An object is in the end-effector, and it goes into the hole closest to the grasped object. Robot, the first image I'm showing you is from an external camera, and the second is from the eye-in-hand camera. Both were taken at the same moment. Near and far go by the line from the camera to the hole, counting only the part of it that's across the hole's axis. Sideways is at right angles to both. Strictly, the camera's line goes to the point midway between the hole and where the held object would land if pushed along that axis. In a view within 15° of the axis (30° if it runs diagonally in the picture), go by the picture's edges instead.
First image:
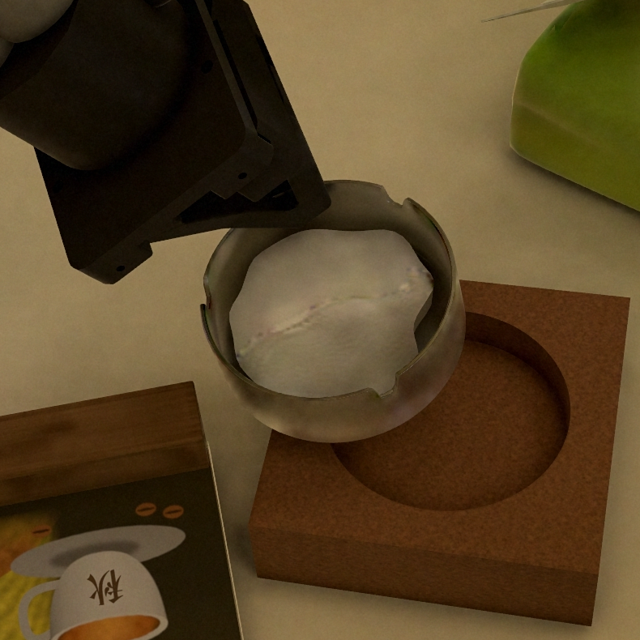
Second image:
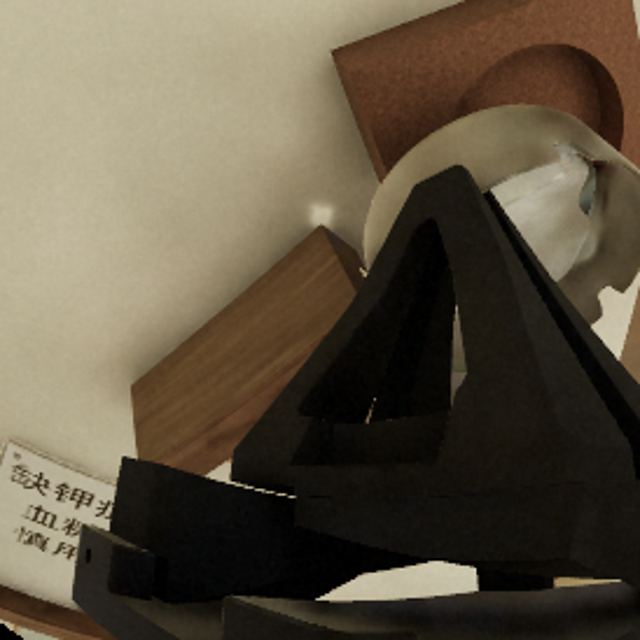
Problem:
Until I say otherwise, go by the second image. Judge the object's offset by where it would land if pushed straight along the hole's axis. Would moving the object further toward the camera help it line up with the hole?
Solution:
No
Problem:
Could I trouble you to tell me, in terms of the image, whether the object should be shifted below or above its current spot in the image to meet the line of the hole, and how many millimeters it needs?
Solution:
Above, 28.2 mm
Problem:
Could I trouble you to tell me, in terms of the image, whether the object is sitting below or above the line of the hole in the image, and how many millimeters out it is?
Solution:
Below, 28.2 mm
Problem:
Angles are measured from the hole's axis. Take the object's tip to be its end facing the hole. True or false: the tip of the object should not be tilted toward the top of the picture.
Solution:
True
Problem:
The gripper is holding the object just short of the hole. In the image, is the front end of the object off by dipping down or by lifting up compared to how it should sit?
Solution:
up
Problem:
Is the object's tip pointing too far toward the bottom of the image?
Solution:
No
